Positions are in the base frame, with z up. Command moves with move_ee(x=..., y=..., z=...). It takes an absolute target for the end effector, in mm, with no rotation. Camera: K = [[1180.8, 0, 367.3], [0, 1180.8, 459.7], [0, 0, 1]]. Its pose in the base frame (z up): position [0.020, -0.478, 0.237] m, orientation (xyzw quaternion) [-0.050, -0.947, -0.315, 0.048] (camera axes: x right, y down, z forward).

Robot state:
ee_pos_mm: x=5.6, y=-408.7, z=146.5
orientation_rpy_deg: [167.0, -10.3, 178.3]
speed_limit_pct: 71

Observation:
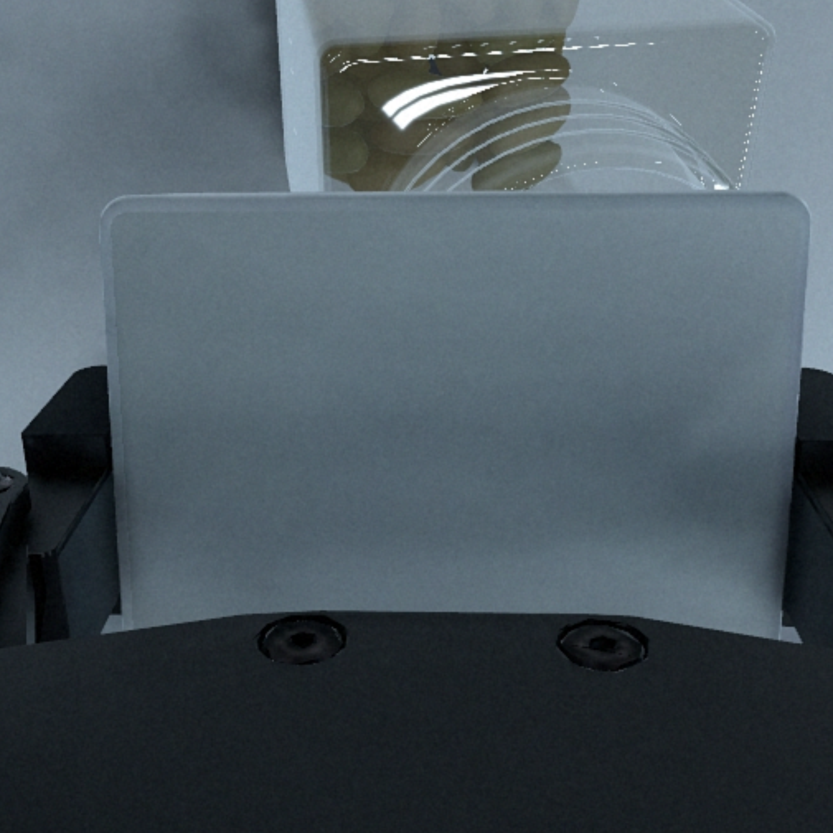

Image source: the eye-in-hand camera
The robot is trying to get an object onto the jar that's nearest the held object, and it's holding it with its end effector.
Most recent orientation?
[167.0, -10.3, 178.3]
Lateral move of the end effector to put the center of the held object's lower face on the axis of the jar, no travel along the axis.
move_ee(x=-13.6, y=-411.6, z=146.5)
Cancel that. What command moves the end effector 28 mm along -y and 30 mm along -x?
move_ee(x=-24.4, y=-436.7, z=146.5)
